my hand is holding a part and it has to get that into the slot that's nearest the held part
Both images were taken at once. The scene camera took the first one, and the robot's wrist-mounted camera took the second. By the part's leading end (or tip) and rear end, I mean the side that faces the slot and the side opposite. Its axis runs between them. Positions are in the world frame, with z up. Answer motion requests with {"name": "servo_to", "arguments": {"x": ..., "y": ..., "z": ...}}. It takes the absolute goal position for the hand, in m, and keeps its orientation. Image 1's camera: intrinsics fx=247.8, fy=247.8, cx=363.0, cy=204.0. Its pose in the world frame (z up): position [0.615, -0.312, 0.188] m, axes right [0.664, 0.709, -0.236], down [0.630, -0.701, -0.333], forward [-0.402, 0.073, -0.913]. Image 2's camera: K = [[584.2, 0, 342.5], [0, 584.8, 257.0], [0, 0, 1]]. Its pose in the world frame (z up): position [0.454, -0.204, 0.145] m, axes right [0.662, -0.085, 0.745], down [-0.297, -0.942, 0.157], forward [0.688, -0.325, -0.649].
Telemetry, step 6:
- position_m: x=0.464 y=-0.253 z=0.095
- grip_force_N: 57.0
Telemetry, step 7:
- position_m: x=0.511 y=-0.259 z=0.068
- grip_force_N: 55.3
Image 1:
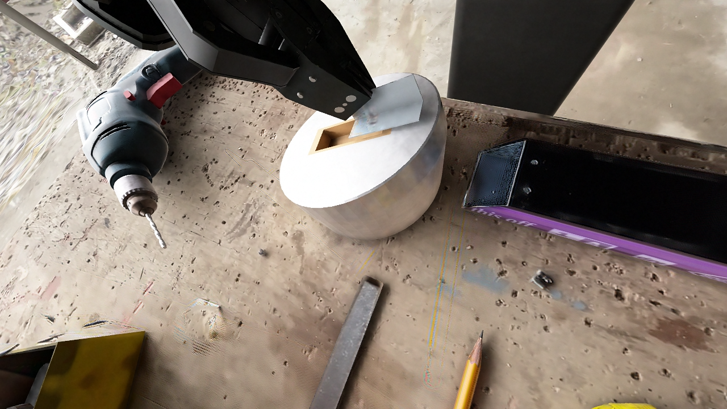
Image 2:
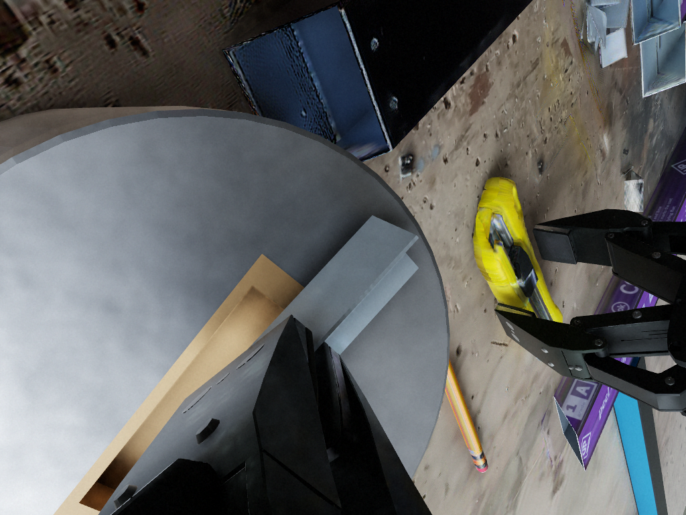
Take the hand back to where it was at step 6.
{"name": "servo_to", "arguments": {"x": 0.464, "y": -0.253, "z": 0.095}}
